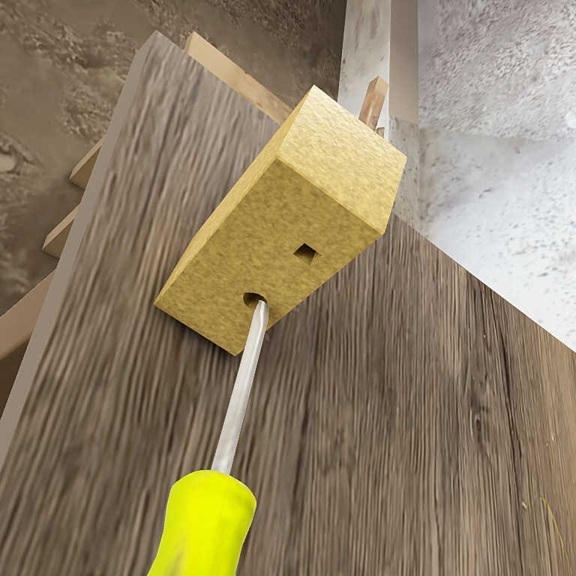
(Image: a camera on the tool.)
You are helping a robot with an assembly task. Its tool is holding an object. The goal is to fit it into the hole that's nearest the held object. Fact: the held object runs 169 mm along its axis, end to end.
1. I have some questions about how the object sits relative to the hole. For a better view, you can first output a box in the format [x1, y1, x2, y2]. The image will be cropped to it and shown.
[220, 280, 330, 390]
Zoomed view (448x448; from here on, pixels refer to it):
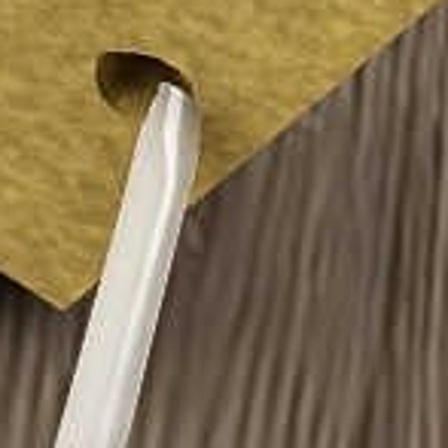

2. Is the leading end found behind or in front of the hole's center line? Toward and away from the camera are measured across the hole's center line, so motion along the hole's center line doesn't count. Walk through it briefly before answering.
Leading end at [182, 97], hole at [145, 90]
Gap along the axis ≈ 0.8 mm
Pushed straight in, it lands at [184, 91]
Its miss has a component of 15.5 px toward the viewer
Scale that way ≈ 7.12 px/mm
Offset = 15.5 / 7.12 = 2.2 mm
Final answer: in front

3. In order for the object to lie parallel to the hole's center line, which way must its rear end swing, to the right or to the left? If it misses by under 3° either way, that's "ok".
left

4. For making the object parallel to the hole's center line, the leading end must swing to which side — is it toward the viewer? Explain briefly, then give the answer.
If it were straight, the object would be seen about 52° from end-on
It's seen about 42° from end-on
Its rear end leans 52 - 42 = 10° toward the viewer, so its leading end points away from the viewer
Final answer: yes

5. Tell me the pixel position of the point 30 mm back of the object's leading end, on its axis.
[116, 348]

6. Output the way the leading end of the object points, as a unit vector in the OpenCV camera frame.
[0.14, -0.62, 0.77]

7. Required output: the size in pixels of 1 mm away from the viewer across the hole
7.1
